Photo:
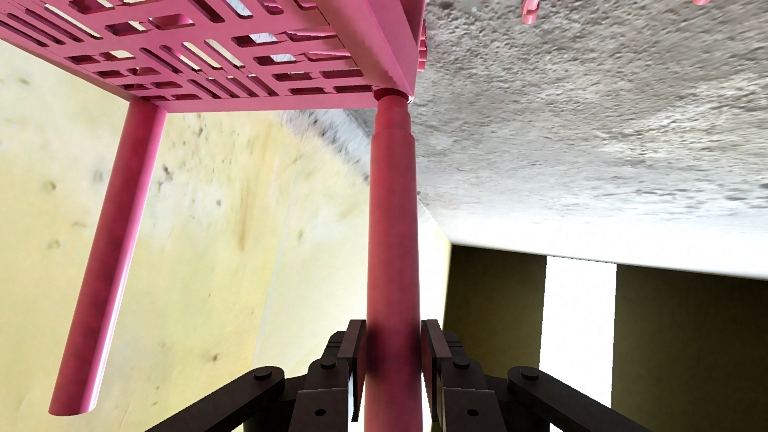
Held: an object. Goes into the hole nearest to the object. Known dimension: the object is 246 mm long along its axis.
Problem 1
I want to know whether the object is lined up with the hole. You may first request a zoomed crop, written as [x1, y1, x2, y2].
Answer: [300, 20, 490, 210]
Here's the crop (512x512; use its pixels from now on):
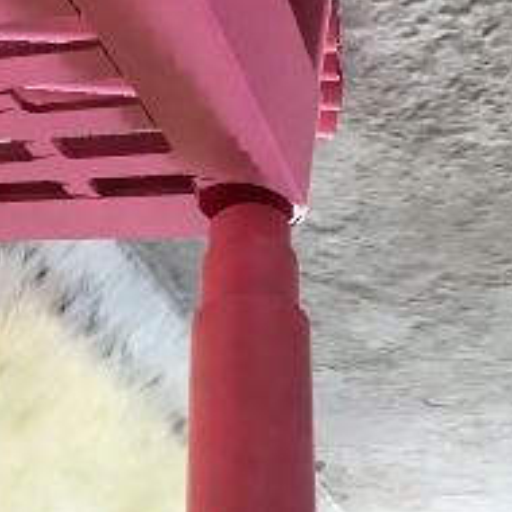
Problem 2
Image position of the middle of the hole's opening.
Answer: (245, 207)
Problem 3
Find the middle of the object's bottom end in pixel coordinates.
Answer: (250, 231)
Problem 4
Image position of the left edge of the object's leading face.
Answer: (208, 229)
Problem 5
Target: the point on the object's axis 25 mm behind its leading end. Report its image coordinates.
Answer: (250, 330)
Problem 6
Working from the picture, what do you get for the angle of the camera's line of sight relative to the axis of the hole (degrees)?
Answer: 62.7
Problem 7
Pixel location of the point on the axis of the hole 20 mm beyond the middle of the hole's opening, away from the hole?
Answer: (232, 294)
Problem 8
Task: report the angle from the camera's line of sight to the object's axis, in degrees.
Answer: 50.5
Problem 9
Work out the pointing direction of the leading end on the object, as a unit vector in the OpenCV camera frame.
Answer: [0.01, -0.93, 0.37]
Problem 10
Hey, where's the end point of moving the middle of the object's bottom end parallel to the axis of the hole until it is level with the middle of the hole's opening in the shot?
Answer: (253, 208)
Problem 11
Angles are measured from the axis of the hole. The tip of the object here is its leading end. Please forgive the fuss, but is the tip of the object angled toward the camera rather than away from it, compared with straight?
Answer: No
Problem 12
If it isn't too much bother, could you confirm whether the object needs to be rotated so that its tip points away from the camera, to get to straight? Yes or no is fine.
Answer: No
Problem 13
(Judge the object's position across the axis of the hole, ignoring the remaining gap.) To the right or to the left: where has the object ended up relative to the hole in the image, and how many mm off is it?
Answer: To the right, 2 mm
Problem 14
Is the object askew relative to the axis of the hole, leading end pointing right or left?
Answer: Left
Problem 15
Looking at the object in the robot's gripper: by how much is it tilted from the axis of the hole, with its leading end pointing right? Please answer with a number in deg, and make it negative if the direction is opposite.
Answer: -6.8
